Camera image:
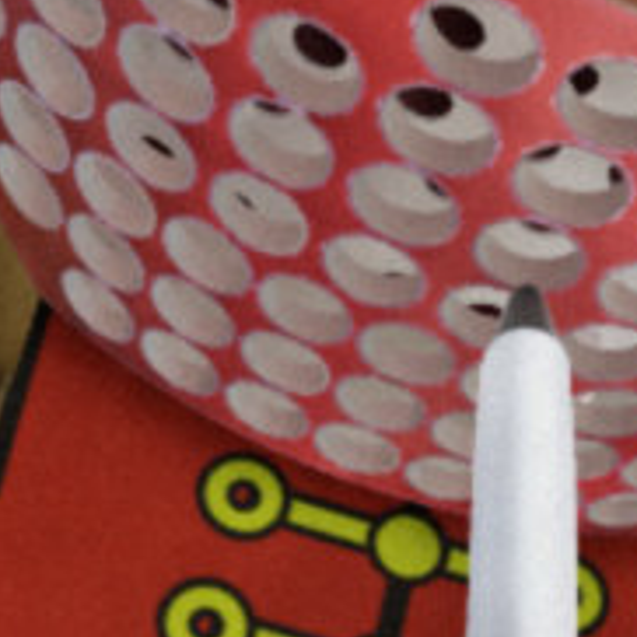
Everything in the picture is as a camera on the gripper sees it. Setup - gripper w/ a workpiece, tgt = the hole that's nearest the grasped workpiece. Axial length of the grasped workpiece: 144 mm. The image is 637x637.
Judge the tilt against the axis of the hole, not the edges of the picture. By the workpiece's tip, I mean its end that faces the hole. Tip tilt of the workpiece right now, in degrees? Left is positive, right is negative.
+7.0°
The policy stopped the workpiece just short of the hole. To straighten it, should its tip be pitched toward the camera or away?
Its tip should be pitched toward the camera.
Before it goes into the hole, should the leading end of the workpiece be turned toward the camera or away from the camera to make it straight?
toward
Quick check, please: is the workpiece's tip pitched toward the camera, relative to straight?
No
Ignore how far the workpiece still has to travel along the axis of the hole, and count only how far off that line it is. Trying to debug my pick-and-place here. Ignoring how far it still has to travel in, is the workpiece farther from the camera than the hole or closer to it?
Farther
